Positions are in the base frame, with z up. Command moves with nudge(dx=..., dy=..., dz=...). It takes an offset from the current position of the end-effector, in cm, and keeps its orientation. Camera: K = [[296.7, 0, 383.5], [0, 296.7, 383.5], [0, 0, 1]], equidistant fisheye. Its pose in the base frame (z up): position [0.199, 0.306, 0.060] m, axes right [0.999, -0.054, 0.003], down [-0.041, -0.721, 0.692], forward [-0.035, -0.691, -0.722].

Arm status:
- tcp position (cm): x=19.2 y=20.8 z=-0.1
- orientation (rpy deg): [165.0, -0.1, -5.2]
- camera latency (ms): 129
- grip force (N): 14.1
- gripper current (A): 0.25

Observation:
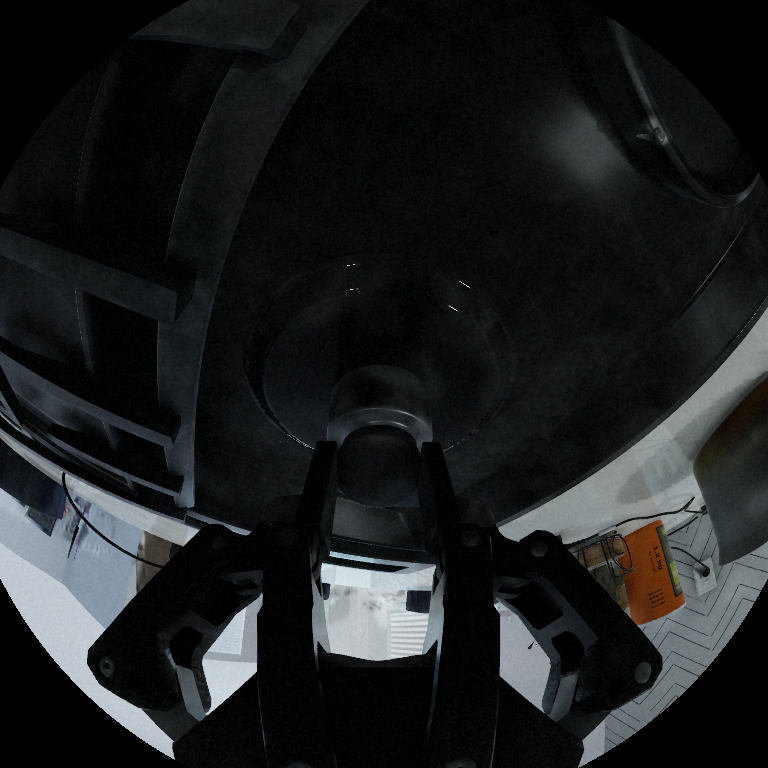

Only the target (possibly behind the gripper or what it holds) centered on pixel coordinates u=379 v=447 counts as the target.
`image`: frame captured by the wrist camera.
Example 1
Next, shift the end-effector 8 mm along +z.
nudge(dx=0.0, dy=0.0, dz=0.8)
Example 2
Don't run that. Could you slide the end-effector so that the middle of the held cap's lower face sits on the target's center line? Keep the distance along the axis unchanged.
nudge(dx=0.0, dy=0.0, dz=0.0)
